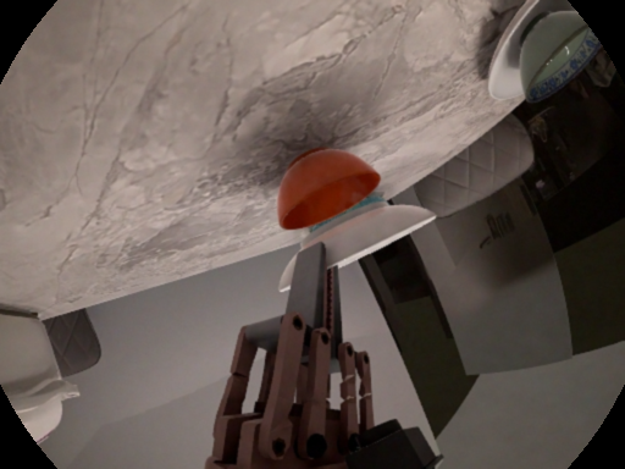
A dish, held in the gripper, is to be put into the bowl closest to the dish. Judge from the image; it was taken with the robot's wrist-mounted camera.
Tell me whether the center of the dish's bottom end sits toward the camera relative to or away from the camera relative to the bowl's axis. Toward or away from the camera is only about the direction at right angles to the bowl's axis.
Toward
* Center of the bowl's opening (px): [331, 204]
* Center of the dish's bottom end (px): [344, 225]
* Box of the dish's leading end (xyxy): [300, 201, 386, 245]
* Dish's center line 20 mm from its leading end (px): [353, 244]
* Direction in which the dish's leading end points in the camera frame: [-0.41, -0.89, 0.19]
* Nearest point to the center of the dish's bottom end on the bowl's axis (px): [344, 229]
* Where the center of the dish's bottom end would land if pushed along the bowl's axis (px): [330, 198]
